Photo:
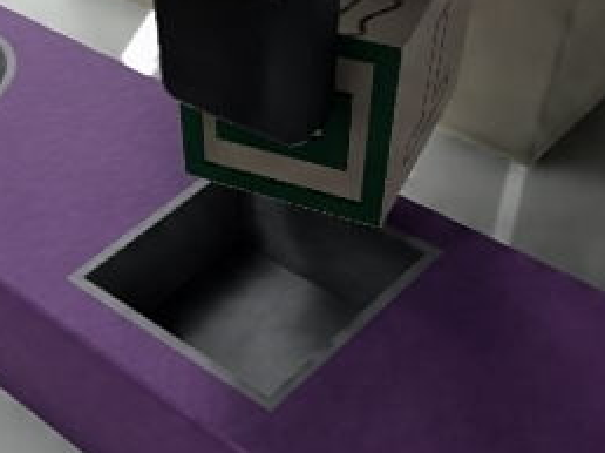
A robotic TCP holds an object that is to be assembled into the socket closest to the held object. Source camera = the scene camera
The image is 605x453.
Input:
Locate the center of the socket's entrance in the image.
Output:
(252, 265)
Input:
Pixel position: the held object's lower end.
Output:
(320, 132)
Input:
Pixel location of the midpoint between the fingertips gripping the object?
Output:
(317, 40)
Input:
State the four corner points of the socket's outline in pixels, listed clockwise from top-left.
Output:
(82, 277), (240, 159), (426, 253), (267, 398)
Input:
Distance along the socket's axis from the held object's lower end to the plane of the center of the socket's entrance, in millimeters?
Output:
11 mm
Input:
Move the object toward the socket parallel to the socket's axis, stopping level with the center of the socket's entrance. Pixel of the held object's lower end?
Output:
(314, 190)
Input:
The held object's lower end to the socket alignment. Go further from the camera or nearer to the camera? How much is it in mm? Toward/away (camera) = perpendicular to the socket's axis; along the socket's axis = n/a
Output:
17 mm nearer
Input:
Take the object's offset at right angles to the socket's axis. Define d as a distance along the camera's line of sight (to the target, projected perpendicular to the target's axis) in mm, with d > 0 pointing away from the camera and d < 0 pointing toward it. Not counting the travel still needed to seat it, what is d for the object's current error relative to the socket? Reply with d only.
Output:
17
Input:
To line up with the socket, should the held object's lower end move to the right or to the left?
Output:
left
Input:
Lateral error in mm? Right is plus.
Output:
8 mm
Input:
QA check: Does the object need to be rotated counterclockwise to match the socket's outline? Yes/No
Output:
No
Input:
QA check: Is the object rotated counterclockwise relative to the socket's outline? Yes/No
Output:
Yes
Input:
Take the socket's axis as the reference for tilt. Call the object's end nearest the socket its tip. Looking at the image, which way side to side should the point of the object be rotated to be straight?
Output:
Left
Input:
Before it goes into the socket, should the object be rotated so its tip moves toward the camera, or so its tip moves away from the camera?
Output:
It should be rotated so its tip moves toward the camera.
